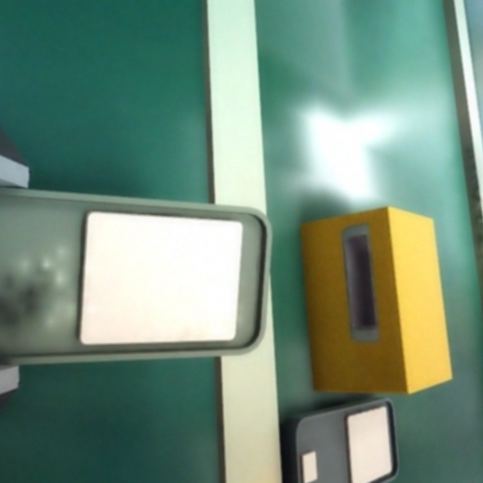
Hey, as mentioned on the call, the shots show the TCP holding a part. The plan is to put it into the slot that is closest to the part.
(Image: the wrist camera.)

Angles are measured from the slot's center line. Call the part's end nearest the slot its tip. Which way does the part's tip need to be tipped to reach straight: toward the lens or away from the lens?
Away from the lens, by 27°.
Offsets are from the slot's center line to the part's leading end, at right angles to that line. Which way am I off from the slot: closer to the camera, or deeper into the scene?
Closer to the camera.
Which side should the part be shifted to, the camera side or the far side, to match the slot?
The far side, 24 mm.
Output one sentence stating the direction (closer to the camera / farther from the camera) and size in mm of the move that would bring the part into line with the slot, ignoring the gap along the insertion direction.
Move it 24 mm farther from the camera.
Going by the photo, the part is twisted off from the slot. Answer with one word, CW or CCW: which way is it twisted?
CW
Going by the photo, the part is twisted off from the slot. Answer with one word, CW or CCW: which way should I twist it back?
CCW
